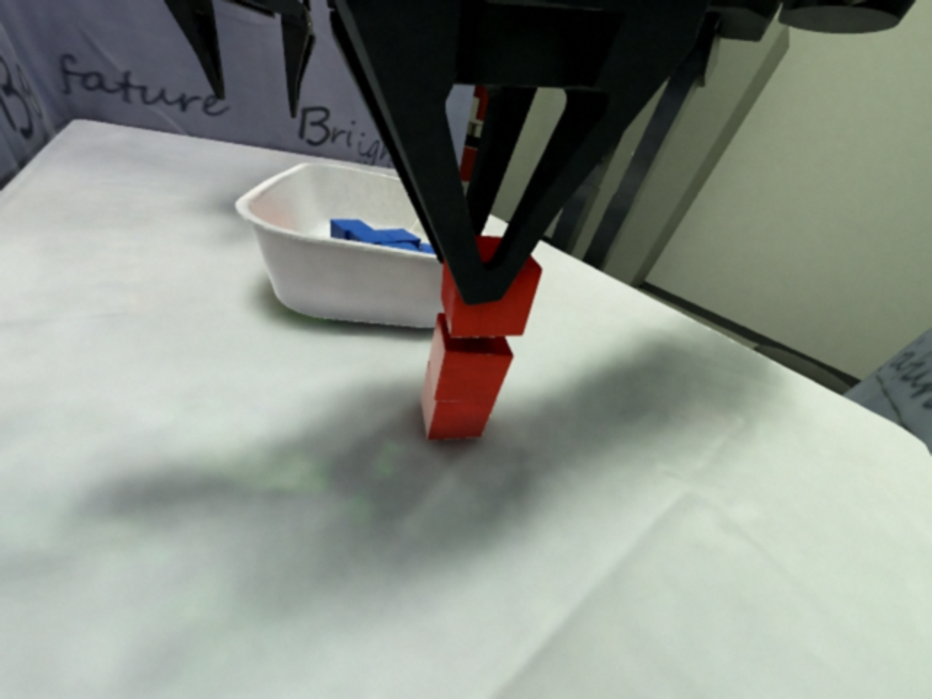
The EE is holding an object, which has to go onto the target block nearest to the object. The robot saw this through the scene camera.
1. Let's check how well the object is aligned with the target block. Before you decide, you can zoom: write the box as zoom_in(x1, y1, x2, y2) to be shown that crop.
zoom_in(390, 200, 580, 390)
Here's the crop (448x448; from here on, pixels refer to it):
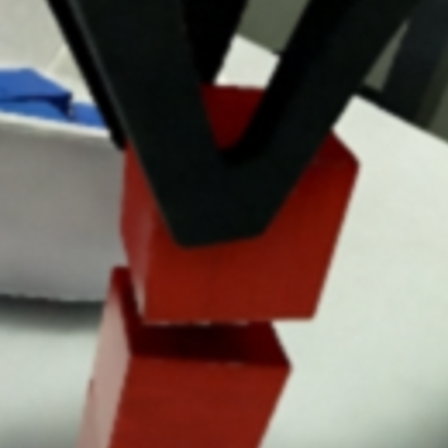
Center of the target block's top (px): (199, 312)
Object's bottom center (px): (211, 274)
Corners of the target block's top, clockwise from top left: (112, 262), (253, 277), (296, 367), (130, 355)
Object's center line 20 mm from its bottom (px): (228, 178)
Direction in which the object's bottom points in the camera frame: [-0.12, 0.77, 0.63]
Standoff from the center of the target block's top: 0.90 cm
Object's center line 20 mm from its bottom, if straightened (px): (240, 178)
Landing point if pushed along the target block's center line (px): (199, 312)

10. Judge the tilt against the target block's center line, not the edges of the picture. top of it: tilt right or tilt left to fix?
right

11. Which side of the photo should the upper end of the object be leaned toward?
The right.

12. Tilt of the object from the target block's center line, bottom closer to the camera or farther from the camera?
Farther

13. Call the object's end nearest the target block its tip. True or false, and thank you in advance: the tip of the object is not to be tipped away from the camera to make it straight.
True

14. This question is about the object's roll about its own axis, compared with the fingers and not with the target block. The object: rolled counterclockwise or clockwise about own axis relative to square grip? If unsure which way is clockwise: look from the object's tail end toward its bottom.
Clockwise

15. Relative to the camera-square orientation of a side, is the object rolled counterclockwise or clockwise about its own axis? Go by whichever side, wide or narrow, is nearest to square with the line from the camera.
Counterclockwise
